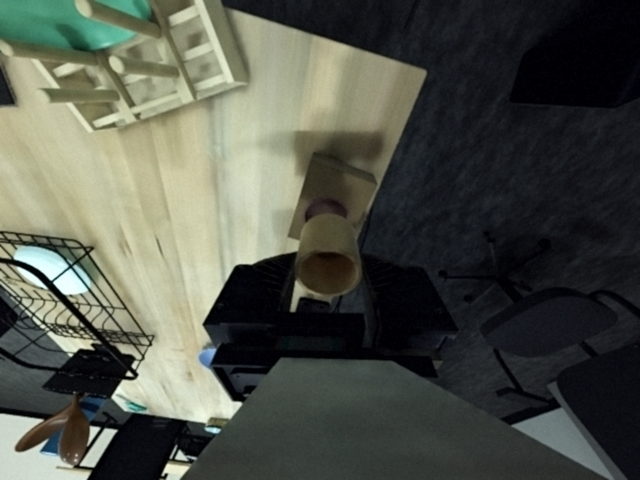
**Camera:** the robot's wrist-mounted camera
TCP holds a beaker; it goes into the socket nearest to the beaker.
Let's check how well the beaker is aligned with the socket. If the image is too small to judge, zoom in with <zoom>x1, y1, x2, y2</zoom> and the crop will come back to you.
<zoom>250, 160, 390, 300</zoom>
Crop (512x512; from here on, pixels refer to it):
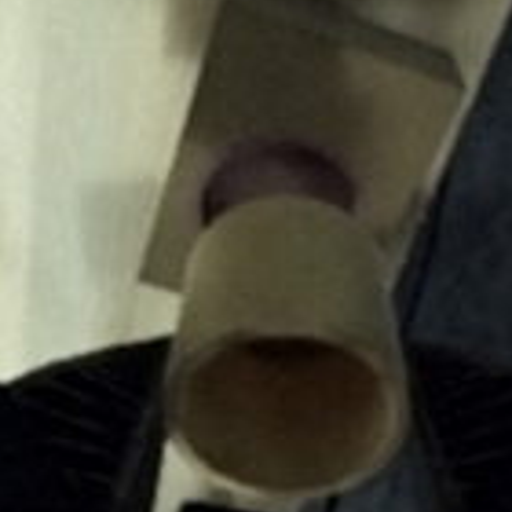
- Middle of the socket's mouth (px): (279, 215)
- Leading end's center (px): (285, 281)
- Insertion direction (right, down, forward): [0.06, -0.58, 0.82]
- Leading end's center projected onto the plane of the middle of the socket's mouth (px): (291, 185)
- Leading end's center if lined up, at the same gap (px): (271, 315)

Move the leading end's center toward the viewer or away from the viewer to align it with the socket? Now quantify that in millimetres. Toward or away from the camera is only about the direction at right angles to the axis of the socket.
Away, 13 mm

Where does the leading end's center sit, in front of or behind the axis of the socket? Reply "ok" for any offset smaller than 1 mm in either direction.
In front

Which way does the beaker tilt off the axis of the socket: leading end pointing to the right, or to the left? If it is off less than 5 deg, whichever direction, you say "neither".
neither

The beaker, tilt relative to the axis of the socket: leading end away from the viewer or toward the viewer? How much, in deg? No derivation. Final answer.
0 deg
